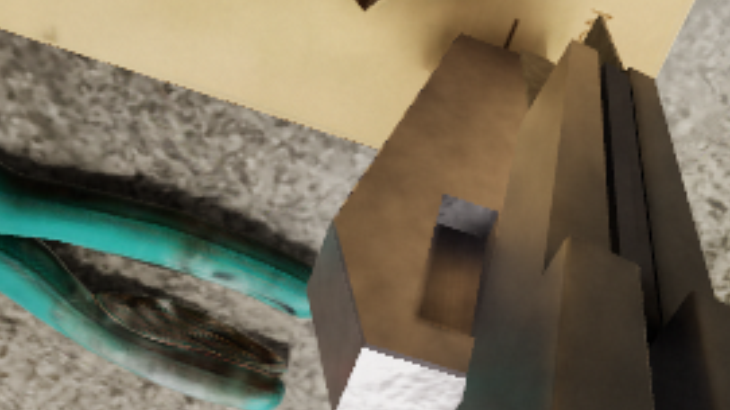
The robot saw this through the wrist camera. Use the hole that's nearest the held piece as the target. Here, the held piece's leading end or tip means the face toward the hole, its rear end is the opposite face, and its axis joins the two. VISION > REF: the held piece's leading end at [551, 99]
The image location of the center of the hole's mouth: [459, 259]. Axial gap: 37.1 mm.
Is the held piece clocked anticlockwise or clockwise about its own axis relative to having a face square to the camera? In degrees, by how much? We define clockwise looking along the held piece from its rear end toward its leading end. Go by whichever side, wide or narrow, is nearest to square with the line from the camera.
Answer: Anticlockwise, 19.4°
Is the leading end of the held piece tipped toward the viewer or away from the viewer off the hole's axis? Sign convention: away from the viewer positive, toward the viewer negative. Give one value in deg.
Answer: -12.1
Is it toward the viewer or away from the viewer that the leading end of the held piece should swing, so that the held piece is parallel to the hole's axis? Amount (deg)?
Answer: Away, 12.1°
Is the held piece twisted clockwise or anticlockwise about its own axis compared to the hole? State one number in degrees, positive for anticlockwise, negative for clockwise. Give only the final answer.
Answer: +4.7
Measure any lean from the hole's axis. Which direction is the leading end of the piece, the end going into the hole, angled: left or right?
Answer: left
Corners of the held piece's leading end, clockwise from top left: [519, 51], [568, 74], [589, 157], [530, 131]
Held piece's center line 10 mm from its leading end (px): [583, 45]
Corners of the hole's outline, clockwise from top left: [443, 193], [499, 211], [479, 339], [411, 318]
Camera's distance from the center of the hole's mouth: 15.0 cm
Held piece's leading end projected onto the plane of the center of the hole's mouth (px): [472, 268]
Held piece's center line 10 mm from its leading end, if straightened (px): [575, 48]
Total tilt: 13.1°
